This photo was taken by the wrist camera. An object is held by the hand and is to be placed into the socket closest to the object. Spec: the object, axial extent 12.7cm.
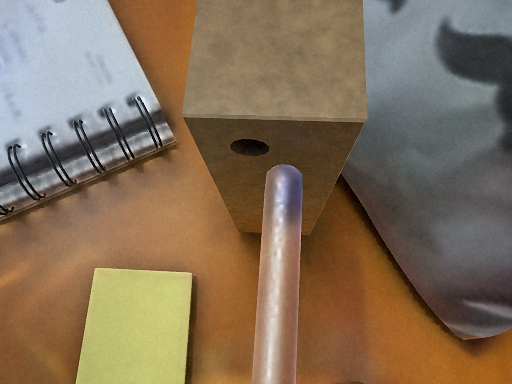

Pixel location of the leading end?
[284, 168]
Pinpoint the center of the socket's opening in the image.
[249, 147]
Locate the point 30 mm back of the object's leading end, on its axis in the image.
[276, 332]
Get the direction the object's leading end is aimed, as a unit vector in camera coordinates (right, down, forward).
[0.07, -0.95, 0.29]
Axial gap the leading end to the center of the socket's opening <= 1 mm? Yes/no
no
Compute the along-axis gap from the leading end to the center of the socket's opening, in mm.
4.1 mm
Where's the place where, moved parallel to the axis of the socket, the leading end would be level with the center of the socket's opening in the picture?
[285, 149]
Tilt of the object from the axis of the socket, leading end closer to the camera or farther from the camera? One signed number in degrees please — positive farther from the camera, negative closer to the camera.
-1
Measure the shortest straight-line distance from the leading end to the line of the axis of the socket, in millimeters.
7.1 mm
